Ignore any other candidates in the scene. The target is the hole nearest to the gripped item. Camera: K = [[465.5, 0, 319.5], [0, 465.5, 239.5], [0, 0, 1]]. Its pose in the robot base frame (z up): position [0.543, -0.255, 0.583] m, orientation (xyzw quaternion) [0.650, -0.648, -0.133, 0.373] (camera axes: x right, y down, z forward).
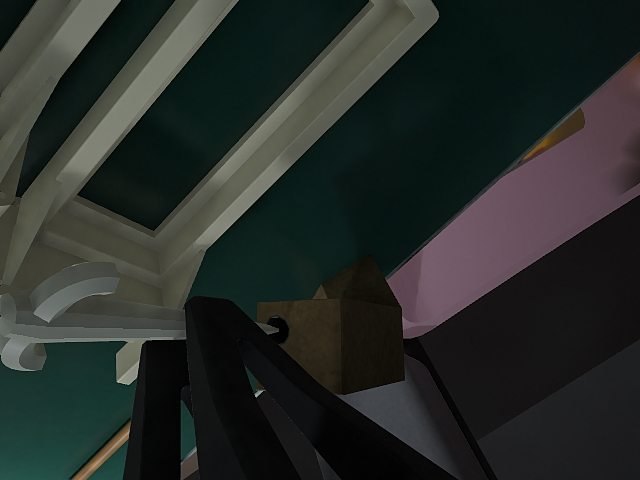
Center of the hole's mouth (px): (277, 329)
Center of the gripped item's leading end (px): (277, 330)
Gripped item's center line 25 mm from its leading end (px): (225, 327)
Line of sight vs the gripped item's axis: 35.4°
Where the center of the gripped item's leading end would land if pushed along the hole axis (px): (281, 330)
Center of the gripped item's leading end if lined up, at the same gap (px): (273, 329)
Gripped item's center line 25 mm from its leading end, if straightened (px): (228, 328)
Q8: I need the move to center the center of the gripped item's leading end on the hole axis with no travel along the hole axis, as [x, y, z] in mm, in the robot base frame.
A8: [-0.7, 1.1, -1.0]
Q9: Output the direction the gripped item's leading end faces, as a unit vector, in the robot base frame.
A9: [-0.63, -0.72, -0.29]
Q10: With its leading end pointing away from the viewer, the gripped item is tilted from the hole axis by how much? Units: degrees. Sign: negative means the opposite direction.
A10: -2.0
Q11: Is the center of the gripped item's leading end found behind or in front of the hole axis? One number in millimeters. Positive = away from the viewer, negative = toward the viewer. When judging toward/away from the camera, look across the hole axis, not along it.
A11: -1.6
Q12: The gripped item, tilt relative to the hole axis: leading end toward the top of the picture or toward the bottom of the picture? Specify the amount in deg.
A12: Down, 0.8°
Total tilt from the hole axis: 2.1°
